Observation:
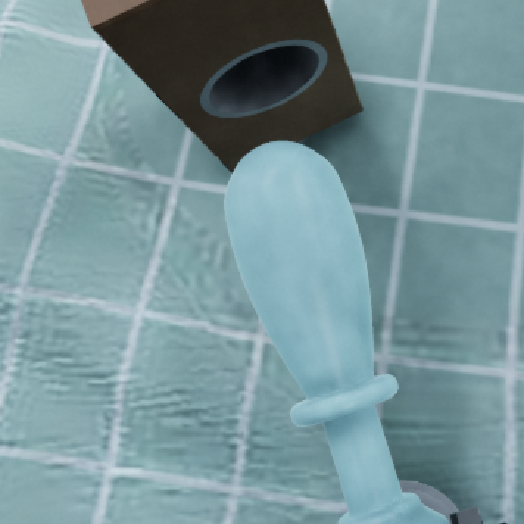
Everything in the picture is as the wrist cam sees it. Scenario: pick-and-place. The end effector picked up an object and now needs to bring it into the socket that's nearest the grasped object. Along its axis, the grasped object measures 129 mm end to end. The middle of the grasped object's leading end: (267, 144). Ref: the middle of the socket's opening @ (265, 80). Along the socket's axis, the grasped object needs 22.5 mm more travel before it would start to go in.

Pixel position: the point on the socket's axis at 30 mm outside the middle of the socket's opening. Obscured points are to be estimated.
(305, 171)
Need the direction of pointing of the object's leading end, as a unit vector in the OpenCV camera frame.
[-0.30, -0.93, 0.22]
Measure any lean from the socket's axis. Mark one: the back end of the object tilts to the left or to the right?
left
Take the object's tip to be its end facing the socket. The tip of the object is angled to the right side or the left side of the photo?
It is angled to the right side.
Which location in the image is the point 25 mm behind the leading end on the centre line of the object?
(294, 236)
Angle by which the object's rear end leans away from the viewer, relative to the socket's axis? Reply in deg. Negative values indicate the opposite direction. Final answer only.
8
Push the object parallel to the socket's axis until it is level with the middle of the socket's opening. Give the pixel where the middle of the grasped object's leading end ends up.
(236, 74)
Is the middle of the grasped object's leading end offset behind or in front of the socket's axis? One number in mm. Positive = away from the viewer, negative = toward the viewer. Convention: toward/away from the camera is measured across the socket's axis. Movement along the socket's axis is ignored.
-9.7
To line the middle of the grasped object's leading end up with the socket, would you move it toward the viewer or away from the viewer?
Away
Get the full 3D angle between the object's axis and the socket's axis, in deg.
11 deg
